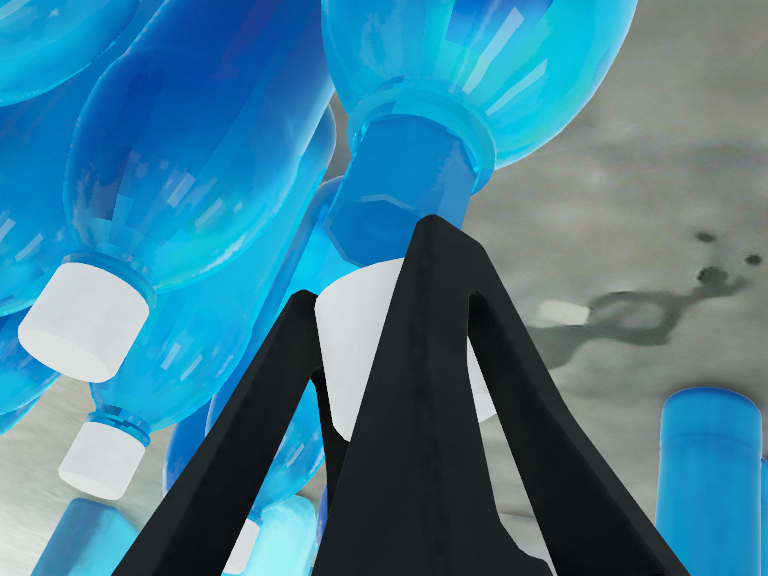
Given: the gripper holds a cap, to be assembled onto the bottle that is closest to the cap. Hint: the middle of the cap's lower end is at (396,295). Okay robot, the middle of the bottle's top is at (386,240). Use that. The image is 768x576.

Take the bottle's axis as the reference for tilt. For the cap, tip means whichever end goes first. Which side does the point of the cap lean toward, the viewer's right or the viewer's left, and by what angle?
The viewer's left, 28°
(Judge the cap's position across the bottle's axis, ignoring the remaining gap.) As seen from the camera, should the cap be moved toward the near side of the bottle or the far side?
near
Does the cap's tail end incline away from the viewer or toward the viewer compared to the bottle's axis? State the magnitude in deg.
6 degrees away
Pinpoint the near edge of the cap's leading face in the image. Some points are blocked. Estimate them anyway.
(416,256)
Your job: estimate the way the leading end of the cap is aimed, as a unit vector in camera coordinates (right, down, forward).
[-0.18, -0.90, 0.41]
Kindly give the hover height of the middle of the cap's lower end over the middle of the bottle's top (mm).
8.3
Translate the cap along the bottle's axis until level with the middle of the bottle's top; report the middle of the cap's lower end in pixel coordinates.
(408,261)
